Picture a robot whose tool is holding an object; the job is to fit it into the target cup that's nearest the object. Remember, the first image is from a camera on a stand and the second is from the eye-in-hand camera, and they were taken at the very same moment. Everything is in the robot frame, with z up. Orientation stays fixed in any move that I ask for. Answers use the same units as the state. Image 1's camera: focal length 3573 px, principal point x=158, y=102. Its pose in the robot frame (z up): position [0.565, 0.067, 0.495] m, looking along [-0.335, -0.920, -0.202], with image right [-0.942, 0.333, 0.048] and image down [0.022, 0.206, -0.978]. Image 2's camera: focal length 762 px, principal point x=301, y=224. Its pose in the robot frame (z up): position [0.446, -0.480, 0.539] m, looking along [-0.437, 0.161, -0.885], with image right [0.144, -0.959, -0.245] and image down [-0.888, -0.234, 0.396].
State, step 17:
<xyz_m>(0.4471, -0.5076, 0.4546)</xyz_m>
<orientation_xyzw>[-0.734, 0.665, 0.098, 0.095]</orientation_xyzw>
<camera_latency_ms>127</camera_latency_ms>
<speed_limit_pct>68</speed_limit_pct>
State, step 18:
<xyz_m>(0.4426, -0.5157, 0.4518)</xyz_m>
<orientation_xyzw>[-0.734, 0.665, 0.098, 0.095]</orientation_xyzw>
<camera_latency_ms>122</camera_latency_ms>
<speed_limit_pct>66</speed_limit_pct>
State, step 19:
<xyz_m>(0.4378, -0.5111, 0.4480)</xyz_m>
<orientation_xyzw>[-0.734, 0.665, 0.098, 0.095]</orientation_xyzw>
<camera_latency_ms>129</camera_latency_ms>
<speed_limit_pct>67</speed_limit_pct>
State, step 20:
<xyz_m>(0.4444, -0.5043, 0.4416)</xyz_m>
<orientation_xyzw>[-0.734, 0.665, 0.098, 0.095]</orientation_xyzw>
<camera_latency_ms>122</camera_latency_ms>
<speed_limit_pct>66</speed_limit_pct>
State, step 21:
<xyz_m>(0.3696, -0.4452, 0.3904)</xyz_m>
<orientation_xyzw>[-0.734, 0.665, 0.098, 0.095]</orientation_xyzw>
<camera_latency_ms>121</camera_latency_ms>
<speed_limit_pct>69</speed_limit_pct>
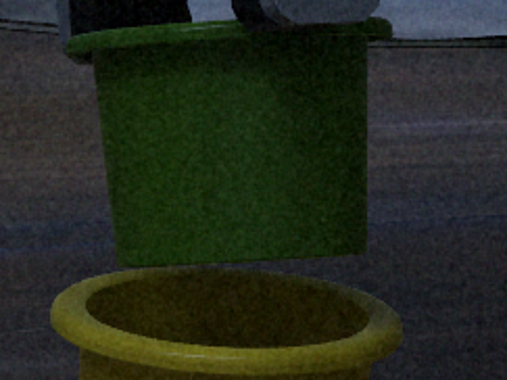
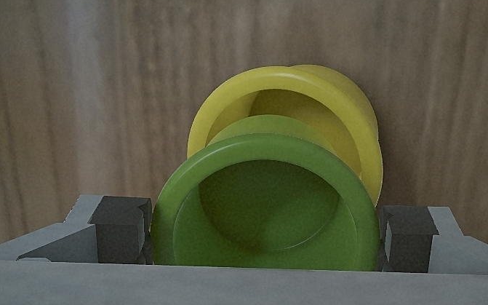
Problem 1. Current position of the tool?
(0.3696, -0.4452, 0.3904)

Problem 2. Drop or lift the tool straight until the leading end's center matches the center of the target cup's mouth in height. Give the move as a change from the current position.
(0.0000, 0.0000, -0.0077)

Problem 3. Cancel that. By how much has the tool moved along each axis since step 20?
(-0.0748, 0.0591, -0.0512)

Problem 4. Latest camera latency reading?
121 ms
